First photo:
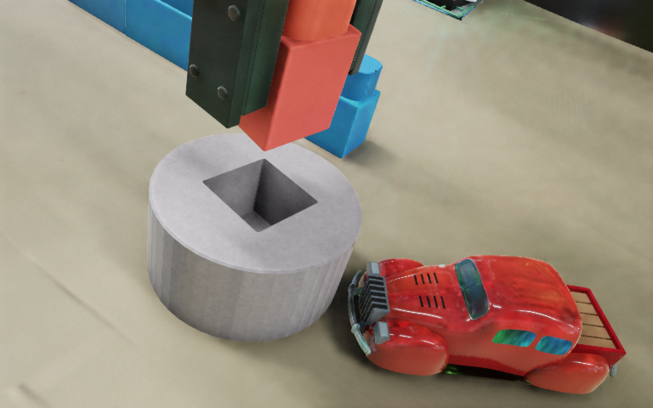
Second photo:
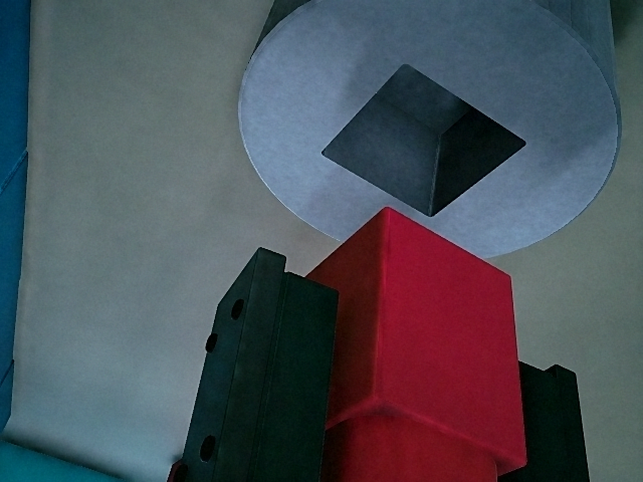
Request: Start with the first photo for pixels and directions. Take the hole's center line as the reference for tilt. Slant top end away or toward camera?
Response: away
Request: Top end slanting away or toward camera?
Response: toward
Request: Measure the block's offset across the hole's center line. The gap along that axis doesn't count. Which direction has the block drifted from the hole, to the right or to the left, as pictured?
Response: It has drifted to the left.
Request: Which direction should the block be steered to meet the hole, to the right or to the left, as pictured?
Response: It should be steered to the right.
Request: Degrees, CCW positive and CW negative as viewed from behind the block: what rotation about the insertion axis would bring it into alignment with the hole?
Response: 2°
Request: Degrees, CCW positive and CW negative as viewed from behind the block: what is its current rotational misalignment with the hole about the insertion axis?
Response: -2°
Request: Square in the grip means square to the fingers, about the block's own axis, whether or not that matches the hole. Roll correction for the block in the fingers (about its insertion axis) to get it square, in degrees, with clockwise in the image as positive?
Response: -7°
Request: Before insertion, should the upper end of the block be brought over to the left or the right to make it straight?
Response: left
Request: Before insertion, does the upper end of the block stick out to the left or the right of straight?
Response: right
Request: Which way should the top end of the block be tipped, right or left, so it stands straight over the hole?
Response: It should be tipped left.
